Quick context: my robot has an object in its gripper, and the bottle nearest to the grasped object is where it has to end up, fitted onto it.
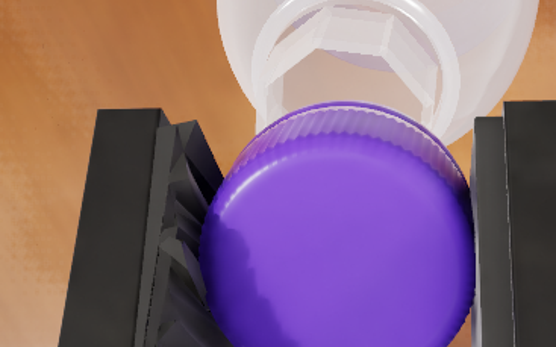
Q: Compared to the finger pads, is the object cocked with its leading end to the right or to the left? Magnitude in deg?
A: 1 degree left
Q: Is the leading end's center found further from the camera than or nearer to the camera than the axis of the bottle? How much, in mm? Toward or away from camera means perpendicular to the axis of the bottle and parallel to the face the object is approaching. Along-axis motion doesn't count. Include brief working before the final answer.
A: Leading end at (349, 218), bottle at (343, 124)
Gap along the axis ≈ 15.1 mm
Pushed straight on, it lands at (361, 162)
Its miss has a component of 32.6 px further from the camera
Scale that way ≈ 6.72 px/mm
Offset = 32.6 / 6.72 = 4.9 mm
Final answer: 4.9 mm further
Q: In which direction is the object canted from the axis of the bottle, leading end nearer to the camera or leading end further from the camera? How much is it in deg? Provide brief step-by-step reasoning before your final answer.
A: If it were straight, the object would be seen about 31° from end-on
It's seen about 21° from end-on
Its rear end leans 31 - 21 = 10° nearer to the camera, so its leading end points further from the camera
Final answer: 10 degrees further
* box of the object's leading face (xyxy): [225, 98, 471, 329]
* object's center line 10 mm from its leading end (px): (342, 250)
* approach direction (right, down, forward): [0.04, -0.48, 0.88]
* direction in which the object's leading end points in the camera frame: [-0.01, -0.33, 0.95]
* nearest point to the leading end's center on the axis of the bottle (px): (329, 177)
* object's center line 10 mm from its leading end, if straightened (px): (339, 263)
